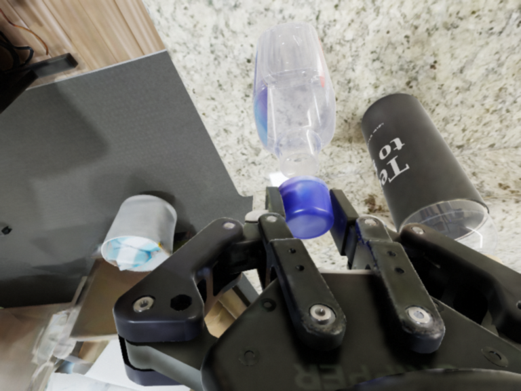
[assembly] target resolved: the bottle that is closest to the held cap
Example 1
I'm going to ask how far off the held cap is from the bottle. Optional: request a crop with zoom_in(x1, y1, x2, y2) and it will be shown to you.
zoom_in(240, 130, 390, 280)
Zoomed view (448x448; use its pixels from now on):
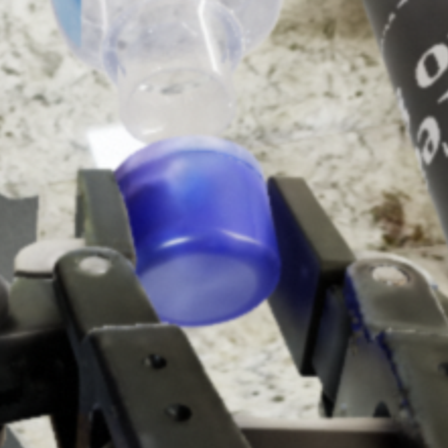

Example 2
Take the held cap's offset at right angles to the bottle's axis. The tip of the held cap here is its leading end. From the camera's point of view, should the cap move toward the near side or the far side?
Toward the far side.

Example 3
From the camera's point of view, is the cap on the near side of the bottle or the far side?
The near side.

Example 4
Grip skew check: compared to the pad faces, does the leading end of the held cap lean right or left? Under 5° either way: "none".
none

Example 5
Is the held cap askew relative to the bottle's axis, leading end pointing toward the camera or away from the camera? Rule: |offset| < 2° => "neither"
neither

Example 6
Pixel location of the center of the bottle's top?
(177, 108)

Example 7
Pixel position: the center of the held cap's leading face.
(185, 189)

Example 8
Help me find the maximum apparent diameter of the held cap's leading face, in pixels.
158 px

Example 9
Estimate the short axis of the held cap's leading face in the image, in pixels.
102 px

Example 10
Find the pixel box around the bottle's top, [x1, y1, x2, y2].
[119, 63, 236, 149]

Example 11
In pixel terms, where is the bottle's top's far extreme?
(181, 149)

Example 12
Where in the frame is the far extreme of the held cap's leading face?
(189, 236)

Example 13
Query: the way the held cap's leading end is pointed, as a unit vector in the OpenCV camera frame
[-0.01, -0.76, 0.65]

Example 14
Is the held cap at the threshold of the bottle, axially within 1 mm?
No
